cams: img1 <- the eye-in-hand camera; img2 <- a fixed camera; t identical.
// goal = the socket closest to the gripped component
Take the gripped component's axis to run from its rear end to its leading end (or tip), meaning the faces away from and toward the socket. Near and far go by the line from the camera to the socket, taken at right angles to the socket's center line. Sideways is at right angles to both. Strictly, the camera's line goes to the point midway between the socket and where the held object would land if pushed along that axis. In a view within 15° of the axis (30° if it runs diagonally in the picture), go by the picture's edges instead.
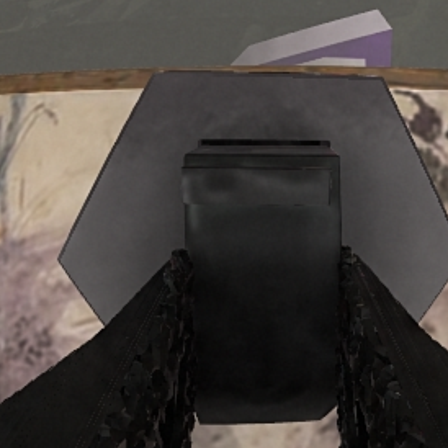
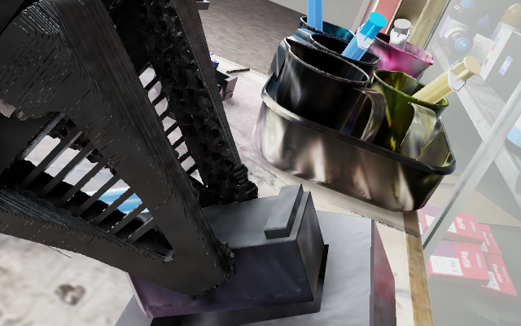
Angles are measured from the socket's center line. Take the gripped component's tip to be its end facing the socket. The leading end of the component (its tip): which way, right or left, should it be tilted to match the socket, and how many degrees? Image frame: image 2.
Right, 7°
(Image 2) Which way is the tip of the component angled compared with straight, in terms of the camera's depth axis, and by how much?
Toward the camera, 2°
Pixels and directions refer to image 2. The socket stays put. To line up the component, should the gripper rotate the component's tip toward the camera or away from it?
Rotate the tip 2° away from the camera.
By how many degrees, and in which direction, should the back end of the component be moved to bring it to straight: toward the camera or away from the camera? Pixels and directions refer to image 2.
2°, toward the camera
